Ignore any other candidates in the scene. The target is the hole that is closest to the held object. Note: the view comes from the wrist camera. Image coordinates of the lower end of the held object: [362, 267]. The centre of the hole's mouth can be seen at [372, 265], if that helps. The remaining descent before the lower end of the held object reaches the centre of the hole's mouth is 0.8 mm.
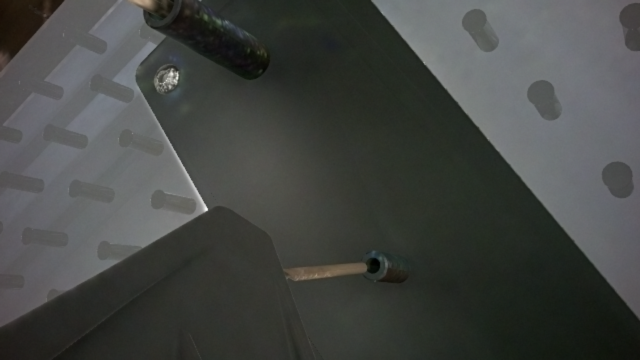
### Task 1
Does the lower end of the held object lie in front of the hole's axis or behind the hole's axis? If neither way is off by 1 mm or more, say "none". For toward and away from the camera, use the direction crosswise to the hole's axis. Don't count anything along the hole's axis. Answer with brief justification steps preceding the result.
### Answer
Leading end at [362, 267], hole at [372, 265]
Gap along the axis ≈ 0.8 mm
Pushed straight in, it lands at [364, 267]
Its miss has a component of 8.4 px away from the viewer
Scale that way ≈ 4.33 px/mm
Offset = 8.4 / 4.33 = 1.9 mm
=> behind

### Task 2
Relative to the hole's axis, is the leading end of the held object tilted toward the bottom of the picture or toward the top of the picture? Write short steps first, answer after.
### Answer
Leading end at [362, 267]
30 mm back along its center line: [294, 274]
If it were straight, that would be at [292, 257]
The difference has a component of 16.5 px toward the bottom of the picture
At about 5.84 px/mm, that's 16.5 / 5.84 = 2.8 mm
Its tail end leans asin(2.8 / 30) = 5° that way, so its leading end points toward the top of the picture
=> up

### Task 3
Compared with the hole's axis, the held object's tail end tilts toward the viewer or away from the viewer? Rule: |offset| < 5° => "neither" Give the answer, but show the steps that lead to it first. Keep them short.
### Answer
If it were straight, the held object would be seen about 24° from end-on
It's seen about 23° from end-on
Its tail end leans 24 - 23 = 1° toward the viewer, so its leading end points away from the viewer
=> neither

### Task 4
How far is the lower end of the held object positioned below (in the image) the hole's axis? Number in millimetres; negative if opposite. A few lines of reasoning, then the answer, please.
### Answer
Leading end at [362, 267], hole at [372, 265]
Gap along the axis ≈ 0.8 mm
Pushed straight in, it lands at [364, 267]
Its miss has a component of 3.6 px toward the bottom of the picture
Scale that way ≈ 4.73 px/mm
Offset = 3.6 / 4.73 = 0.8 mm
=> 0.8

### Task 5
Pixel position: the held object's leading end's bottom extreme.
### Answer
[362, 273]

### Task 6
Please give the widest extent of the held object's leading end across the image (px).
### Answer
11

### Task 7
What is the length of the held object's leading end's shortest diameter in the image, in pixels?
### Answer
10

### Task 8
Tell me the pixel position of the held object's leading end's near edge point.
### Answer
[367, 268]

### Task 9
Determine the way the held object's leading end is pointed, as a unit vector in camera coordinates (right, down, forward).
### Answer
[0.45, 0.08, 0.89]

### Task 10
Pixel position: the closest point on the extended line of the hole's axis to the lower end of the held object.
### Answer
[371, 265]
